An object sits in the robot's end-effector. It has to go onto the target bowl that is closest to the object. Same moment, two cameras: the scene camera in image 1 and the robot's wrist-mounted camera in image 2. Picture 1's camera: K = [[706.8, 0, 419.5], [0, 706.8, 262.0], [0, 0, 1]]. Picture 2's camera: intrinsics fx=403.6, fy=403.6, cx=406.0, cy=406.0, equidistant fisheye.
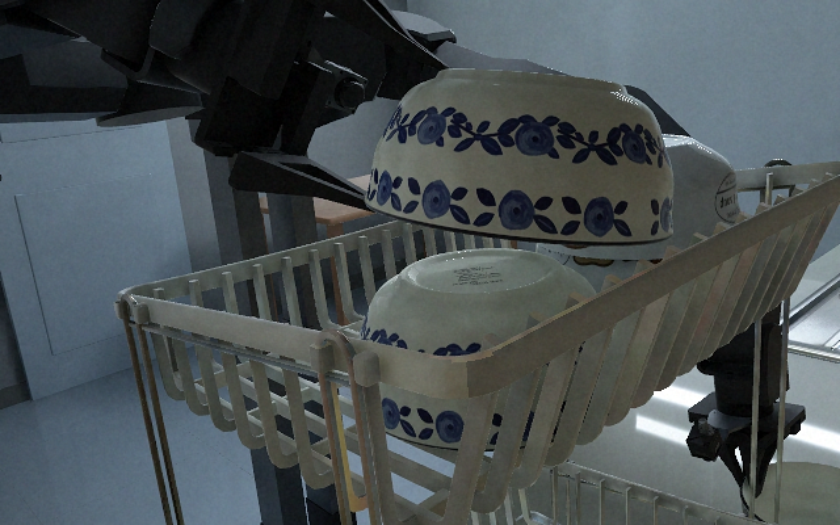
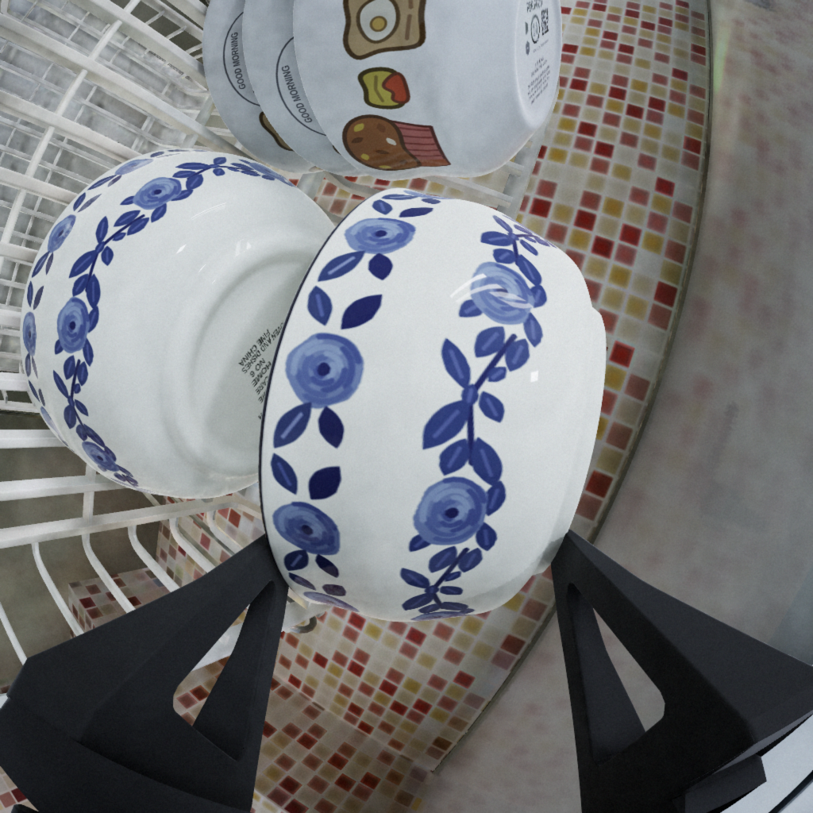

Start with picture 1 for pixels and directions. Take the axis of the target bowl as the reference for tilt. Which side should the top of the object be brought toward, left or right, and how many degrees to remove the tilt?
Left, 9.2°
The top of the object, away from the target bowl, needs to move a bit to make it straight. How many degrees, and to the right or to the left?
9.2° to the left
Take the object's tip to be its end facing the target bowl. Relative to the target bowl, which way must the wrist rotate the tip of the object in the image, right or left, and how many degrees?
Right, 9.2 degrees
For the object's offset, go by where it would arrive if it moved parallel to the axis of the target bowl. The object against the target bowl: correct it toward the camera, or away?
away
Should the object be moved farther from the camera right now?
Yes
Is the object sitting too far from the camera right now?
No
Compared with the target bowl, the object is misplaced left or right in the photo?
Right
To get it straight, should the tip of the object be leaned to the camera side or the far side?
Lean it 4.3° to the far side.
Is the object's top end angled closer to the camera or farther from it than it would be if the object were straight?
It's angled farther from the camera.
